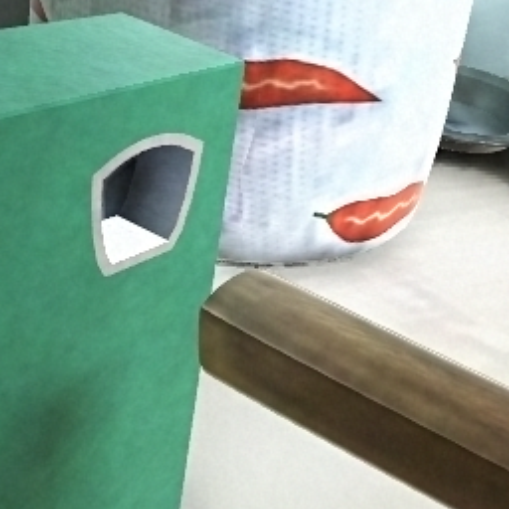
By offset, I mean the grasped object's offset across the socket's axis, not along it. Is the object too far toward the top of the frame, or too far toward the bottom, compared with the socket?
Too far toward the bottom
